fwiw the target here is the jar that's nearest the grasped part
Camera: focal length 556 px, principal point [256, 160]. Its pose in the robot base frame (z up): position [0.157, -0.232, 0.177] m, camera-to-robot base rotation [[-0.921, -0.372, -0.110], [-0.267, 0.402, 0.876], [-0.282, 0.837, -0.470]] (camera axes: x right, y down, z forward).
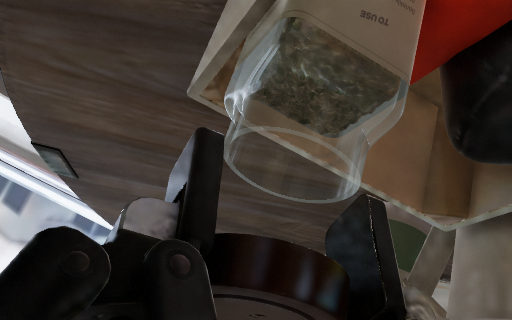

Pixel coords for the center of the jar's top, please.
[289, 168]
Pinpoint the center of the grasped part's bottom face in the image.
[263, 269]
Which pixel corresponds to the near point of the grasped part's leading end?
[272, 236]
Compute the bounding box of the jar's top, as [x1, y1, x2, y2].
[222, 126, 360, 203]
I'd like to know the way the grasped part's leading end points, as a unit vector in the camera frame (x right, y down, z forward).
[0.17, -0.85, 0.50]
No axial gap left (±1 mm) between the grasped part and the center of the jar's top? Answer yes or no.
no
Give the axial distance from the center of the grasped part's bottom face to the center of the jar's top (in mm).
27.2 mm
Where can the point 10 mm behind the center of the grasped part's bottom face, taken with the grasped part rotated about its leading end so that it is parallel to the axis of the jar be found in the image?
[252, 306]
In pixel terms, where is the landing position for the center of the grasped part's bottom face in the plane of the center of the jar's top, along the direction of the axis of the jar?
[290, 178]
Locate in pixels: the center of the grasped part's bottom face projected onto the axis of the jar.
[261, 261]
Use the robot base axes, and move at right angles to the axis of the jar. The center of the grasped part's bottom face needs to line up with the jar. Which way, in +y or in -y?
-y
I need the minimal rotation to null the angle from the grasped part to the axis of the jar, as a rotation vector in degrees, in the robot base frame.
[-3, 6, 0]
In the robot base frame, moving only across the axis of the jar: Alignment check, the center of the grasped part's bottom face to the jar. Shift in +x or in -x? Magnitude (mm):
+x, 2.0 mm
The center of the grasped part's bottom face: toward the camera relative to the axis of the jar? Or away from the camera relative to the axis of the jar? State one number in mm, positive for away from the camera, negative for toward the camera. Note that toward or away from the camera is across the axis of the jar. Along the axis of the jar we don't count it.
5.8
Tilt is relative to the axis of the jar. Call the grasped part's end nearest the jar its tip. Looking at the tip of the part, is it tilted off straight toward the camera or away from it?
Away
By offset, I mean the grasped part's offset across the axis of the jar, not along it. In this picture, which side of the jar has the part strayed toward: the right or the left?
It has strayed toward the right.
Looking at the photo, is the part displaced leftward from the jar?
No
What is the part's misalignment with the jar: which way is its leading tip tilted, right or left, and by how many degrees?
Left, 6 degrees
